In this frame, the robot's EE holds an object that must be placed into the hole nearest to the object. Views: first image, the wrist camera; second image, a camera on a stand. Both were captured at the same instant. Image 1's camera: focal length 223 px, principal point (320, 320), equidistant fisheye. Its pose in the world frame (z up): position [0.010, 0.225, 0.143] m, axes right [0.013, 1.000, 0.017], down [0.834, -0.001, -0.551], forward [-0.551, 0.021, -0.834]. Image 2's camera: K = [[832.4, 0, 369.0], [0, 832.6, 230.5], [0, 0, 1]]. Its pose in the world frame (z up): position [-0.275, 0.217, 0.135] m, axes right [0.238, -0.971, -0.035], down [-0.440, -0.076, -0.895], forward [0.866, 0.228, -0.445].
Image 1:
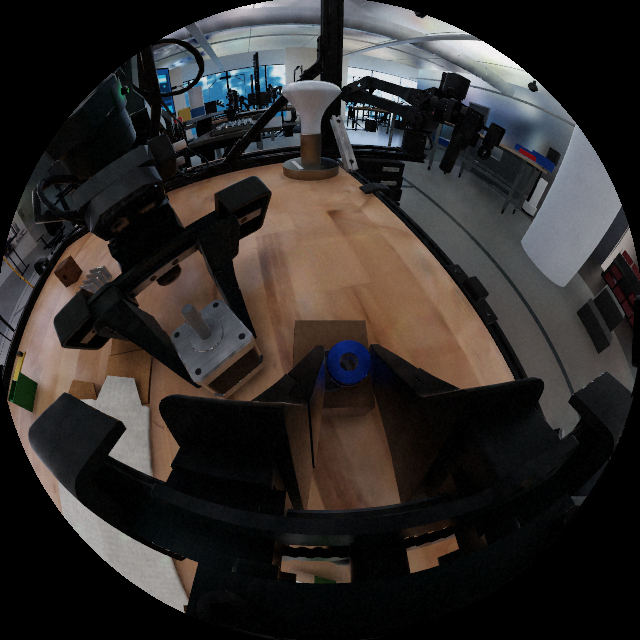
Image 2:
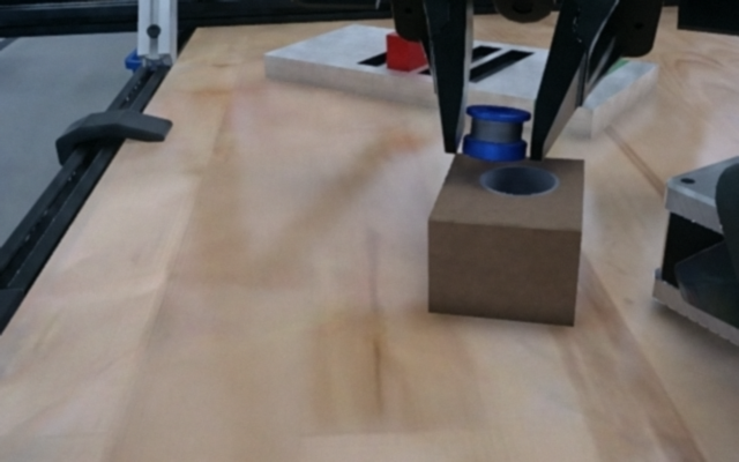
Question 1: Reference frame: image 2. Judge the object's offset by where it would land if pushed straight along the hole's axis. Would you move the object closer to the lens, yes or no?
Yes
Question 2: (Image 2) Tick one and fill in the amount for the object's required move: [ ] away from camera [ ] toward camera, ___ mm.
Toward camera, 2.4 mm
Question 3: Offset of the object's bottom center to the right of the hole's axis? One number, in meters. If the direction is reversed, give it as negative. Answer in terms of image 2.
-0.0082
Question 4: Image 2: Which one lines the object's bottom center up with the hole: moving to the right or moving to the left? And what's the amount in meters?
0.0082 m right
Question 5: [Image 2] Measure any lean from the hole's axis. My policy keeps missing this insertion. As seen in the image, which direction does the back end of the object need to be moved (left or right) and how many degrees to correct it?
Left, 5 degrees
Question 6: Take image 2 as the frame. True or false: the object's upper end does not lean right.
false
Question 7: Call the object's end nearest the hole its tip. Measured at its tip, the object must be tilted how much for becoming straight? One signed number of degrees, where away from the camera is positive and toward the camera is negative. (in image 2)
+10°
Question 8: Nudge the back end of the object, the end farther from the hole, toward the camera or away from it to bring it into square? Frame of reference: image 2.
Toward the camera
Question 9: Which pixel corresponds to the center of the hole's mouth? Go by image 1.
(329, 369)
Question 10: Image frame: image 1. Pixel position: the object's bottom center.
(347, 367)
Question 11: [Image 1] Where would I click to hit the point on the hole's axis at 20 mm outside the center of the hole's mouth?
(331, 353)
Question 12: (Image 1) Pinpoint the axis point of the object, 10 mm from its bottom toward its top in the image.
(348, 363)
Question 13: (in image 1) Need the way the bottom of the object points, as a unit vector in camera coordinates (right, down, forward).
[0.05, 0.39, 0.92]
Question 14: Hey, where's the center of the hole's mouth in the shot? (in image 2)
(519, 180)
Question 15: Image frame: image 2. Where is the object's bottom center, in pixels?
(493, 154)
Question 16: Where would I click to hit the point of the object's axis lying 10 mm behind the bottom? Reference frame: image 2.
(497, 123)
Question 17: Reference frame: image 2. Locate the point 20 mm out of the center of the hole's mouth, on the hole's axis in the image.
(522, 119)
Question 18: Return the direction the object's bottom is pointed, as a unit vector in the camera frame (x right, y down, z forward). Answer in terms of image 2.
[-0.08, 0.95, 0.29]
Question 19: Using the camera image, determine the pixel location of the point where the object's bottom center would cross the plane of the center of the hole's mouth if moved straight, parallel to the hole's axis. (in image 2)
(492, 176)
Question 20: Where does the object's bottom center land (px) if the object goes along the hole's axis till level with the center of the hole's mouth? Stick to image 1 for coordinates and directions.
(345, 372)
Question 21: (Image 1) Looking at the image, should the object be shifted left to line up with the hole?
Yes
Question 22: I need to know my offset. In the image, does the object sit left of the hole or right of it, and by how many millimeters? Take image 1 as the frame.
Right of it, 8.6 mm
